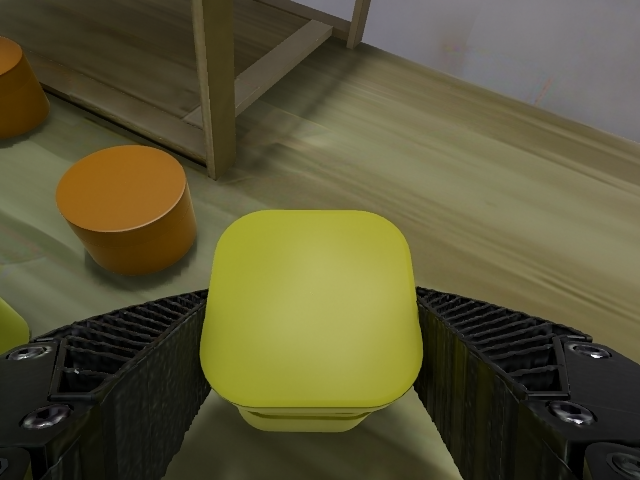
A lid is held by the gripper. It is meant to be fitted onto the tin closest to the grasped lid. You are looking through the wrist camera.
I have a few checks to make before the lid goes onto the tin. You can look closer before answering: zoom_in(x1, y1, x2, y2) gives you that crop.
zoom_in(110, 120, 470, 480)
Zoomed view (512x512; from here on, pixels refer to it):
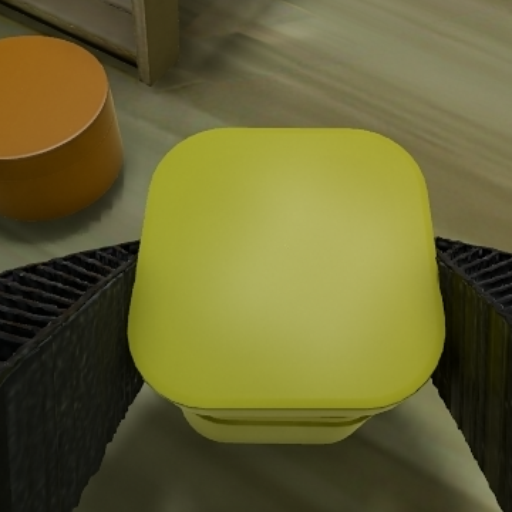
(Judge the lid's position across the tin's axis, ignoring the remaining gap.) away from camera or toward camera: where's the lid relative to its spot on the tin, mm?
toward camera, 4.7 mm
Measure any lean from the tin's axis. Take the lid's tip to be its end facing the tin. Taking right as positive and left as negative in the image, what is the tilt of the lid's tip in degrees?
5°
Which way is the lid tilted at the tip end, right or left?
Right
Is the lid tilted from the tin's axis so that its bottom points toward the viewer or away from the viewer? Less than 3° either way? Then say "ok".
away
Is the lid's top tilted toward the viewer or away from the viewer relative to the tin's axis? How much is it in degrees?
toward, 7°
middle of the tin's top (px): [287, 302]
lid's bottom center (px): [288, 268]
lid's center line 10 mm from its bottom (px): [287, 250]
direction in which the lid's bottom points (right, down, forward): [-0.01, 0.50, 0.86]
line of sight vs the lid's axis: 20°
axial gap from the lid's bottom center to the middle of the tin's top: 28.5 mm
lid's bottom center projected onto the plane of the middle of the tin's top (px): [276, 318]
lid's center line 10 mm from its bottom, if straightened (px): [293, 245]
